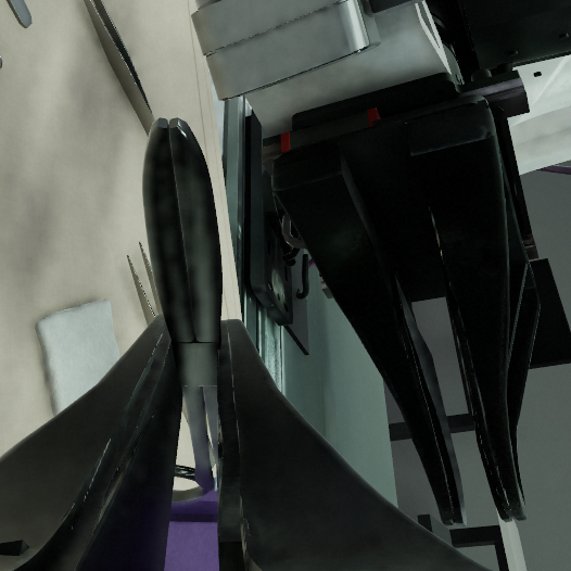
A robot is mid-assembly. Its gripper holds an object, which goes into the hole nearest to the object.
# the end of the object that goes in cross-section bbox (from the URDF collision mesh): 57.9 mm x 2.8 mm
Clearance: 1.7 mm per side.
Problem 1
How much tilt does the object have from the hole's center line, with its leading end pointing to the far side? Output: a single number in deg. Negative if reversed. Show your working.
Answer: If it were straight, the object would be seen about 17° from end-on
It's seen about 14° from end-on
Its tail end leans 17 - 14 = 3° to the near side, so its leading end points to the far side
Answer: +3

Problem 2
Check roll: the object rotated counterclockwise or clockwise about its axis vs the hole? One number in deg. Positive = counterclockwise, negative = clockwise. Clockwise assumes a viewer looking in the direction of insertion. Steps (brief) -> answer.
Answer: Across its leading end, its midline runs from (141,498) to (293,498)
Matched to the hole, that would run from (141,497) to (293,499)
So it's rolled about 1° counterclockwise
Answer: +1

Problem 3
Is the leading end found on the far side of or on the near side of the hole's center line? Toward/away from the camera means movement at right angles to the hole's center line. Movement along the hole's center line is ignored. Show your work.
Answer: Leading end at (217,498), hole at (217,511)
Gap along the axis ≈ 28.5 mm
Pushed straight in, it lands at (218,528)
Its miss has a component of 16.1 px to the near side
Scale that way ≈ 3.44 px/mm
Offset = 16.1 / 3.44 = 4.7 mm
Answer: Near side

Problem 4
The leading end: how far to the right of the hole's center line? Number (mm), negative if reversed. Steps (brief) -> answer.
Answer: Leading end at (217,498), hole at (217,511)
Gap along the axis ≈ 28.5 mm
Pushed straight in, it lands at (218,528)
Its miss has a component of 0.7 px right
Scale that way ≈ 3.21 px/mm
Offset = 0.7 / 3.21 = 0.2 mm
Answer: +0.2

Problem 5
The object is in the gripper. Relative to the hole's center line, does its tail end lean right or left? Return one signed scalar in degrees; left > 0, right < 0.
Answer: +1

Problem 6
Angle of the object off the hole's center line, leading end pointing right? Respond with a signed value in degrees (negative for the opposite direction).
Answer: +1

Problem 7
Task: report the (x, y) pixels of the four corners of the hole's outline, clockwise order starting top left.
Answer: (120,498), (314,503), (315,525), (118,520)

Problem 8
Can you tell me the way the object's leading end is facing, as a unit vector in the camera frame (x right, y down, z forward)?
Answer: [0.01, 0.62, 0.78]

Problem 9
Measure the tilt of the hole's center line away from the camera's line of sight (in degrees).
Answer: 16
